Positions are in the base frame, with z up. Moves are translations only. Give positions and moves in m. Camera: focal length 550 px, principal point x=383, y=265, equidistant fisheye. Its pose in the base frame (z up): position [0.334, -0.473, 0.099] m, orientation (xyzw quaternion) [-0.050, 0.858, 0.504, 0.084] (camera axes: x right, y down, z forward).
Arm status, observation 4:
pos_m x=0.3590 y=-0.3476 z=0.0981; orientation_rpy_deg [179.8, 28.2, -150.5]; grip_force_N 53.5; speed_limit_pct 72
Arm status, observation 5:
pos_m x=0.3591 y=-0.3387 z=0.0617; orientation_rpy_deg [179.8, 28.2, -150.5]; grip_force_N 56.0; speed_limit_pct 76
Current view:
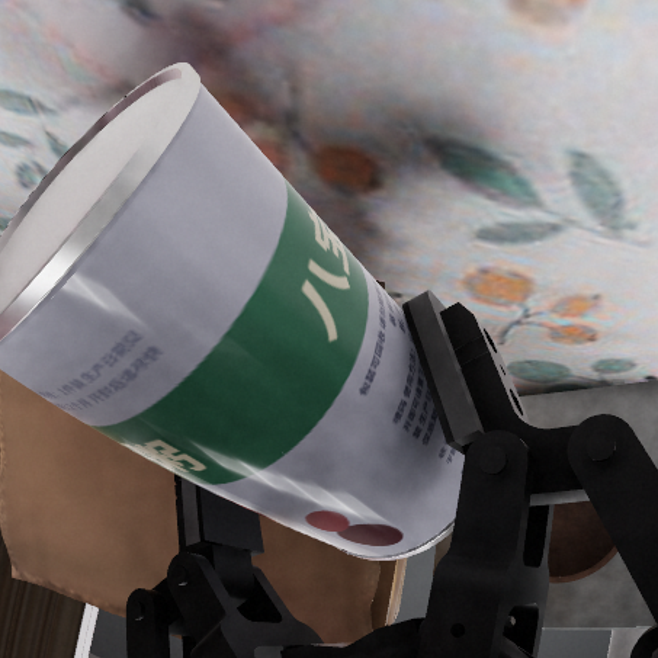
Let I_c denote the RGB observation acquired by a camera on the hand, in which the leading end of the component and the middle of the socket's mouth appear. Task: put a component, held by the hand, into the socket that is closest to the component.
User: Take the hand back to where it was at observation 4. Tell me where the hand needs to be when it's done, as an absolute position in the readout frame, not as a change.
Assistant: x=0.3590 y=-0.3476 z=0.0981
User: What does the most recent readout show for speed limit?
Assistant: 76%
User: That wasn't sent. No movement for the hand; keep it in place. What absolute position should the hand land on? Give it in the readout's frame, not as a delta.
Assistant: x=0.3591 y=-0.3387 z=0.0617
